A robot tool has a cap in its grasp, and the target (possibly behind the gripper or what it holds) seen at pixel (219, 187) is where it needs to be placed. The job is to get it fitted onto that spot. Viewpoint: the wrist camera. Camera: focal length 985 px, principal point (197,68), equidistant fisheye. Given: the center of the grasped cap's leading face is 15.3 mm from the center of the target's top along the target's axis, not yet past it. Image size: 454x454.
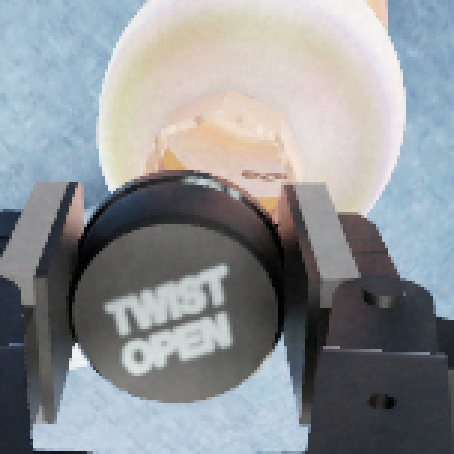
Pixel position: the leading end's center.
(180,267)
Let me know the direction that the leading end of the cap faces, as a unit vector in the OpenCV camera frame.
[0.00, -0.24, 0.97]
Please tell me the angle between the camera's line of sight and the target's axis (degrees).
21
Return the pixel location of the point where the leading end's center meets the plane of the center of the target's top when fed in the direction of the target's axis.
(193,230)
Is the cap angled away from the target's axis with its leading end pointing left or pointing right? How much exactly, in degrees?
7° left
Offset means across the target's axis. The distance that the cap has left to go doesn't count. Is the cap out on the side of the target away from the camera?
Yes
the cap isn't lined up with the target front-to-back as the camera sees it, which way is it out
back, away from the camera
